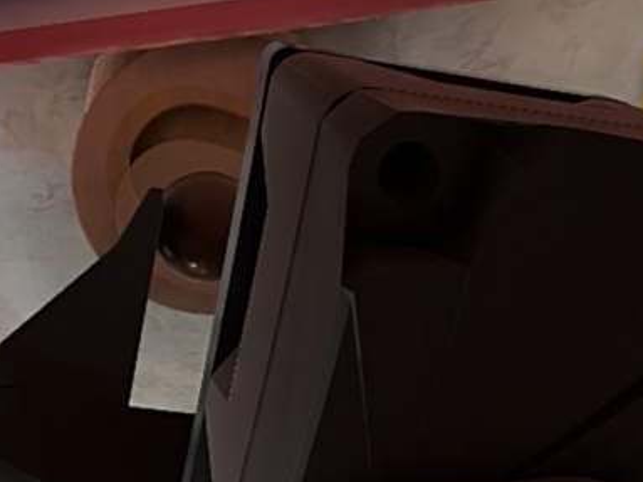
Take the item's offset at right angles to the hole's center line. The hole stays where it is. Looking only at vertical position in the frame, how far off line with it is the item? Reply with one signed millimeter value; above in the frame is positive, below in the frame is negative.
-5.6 mm

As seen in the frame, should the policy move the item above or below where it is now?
Above

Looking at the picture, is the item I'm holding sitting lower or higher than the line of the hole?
lower

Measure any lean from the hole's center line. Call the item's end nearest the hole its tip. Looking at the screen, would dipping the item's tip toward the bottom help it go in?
Yes

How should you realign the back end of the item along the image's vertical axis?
Tilt it up

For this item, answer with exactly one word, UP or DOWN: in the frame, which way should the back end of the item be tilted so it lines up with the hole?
UP

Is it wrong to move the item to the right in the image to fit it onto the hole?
No

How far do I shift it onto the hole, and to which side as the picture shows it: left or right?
3.0 mm to the right

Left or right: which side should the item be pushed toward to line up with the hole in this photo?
right
